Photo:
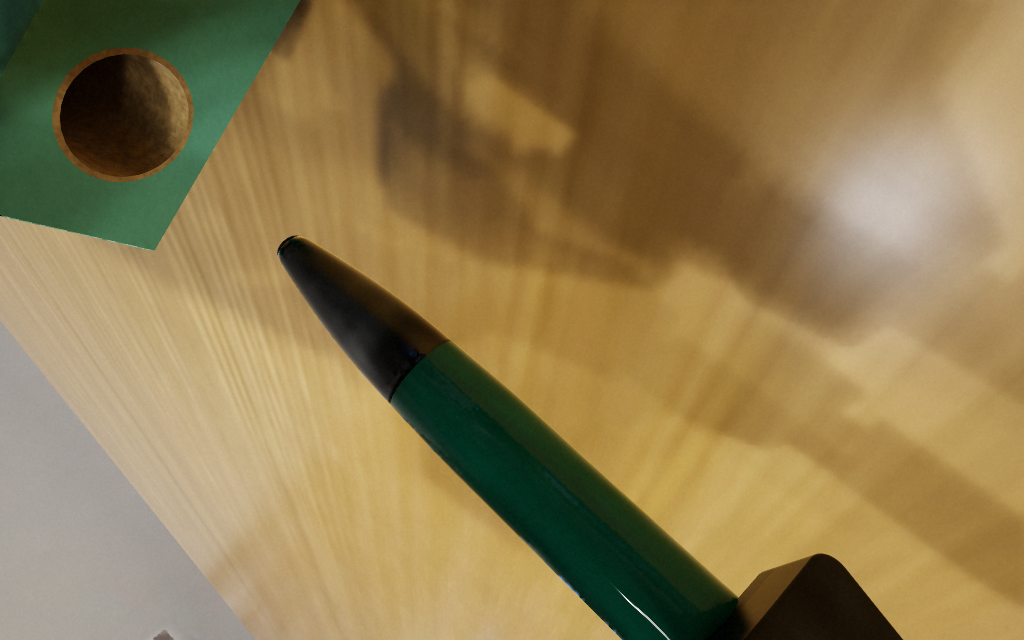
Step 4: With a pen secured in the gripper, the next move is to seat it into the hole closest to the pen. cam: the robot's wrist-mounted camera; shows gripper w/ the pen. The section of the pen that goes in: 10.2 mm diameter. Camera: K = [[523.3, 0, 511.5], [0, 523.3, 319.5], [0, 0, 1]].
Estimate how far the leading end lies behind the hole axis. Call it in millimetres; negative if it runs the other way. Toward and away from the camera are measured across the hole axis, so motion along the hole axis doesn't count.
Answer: -0.8

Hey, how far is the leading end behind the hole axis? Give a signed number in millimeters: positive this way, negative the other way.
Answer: -0.8

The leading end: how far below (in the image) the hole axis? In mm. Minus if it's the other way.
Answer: 2.5

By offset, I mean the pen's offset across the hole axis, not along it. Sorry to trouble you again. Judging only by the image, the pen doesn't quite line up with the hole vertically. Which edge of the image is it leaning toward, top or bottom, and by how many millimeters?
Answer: Bottom, 2.5 mm

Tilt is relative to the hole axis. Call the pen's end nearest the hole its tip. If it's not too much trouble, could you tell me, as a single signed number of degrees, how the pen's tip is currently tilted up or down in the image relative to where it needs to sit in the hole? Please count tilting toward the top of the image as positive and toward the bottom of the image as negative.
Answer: +9°
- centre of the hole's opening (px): (130, 119)
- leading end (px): (287, 244)
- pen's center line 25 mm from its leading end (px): (439, 389)
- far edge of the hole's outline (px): (176, 149)

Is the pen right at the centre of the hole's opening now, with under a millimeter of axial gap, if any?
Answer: no
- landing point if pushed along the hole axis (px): (113, 131)
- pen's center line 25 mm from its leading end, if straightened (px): (463, 359)
